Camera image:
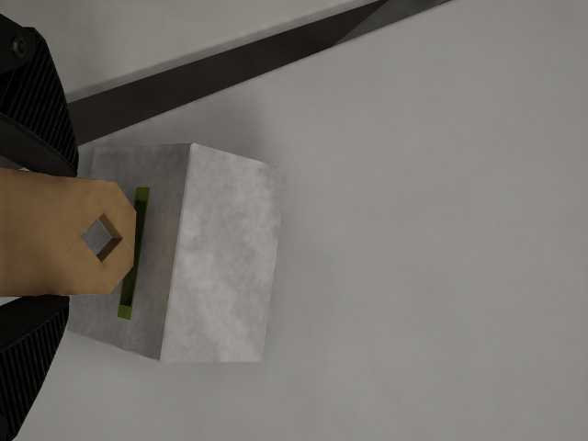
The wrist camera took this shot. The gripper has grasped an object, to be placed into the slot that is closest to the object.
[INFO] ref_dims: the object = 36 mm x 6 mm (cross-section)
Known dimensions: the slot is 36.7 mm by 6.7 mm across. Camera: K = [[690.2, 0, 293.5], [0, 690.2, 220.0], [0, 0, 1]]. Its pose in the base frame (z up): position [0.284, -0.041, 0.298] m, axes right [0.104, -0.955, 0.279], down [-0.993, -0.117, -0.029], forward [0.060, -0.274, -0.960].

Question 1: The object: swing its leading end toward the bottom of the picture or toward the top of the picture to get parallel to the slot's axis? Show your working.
Leading end at (129, 238)
30 mm back along its center line: (49, 234)
If it were straight, that would be at (45, 226)
The difference has a component of 7.3 px toward the bottom of the picture
At about 3.33 px/mm, that's 7.3 / 3.33 = 2.2 mm
Its rear end leans asin(2.2 / 30) = 4° that way, so its leading end points toward the top of the picture
Final answer: Down
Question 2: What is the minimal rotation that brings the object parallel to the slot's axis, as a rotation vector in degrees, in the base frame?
[-6, 2, -4]
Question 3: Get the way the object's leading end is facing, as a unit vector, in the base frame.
[0.05, -0.81, -0.59]
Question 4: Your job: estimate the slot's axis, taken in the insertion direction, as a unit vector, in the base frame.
[-0.02, -0.87, -0.50]
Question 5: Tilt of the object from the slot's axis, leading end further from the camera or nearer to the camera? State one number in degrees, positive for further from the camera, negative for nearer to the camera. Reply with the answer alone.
6
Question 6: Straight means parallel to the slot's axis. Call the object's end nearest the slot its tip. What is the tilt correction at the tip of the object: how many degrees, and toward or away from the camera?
6° toward the camera
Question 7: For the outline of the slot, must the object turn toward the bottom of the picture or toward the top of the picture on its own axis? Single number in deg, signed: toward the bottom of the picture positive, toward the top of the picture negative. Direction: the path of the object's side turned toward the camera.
3
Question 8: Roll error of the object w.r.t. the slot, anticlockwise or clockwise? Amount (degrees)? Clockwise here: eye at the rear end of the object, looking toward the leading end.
Anticlockwise, 3°
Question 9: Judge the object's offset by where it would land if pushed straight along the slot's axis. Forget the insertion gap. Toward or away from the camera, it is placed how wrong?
Too much toward the camera
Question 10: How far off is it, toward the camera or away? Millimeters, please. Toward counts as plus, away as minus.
+4.5 mm
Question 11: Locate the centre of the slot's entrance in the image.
(133, 252)
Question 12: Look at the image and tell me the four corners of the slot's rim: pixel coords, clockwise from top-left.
(135, 199), (146, 199), (131, 307), (120, 304)
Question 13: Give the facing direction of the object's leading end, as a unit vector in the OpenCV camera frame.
[0.61, 0.06, 0.79]
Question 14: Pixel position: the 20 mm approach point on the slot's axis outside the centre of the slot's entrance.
(80, 245)
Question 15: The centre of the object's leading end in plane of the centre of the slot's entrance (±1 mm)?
No
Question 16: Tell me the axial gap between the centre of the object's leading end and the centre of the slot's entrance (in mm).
5.2 mm
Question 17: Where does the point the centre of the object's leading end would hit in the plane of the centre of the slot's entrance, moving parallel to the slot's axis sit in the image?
(142, 240)
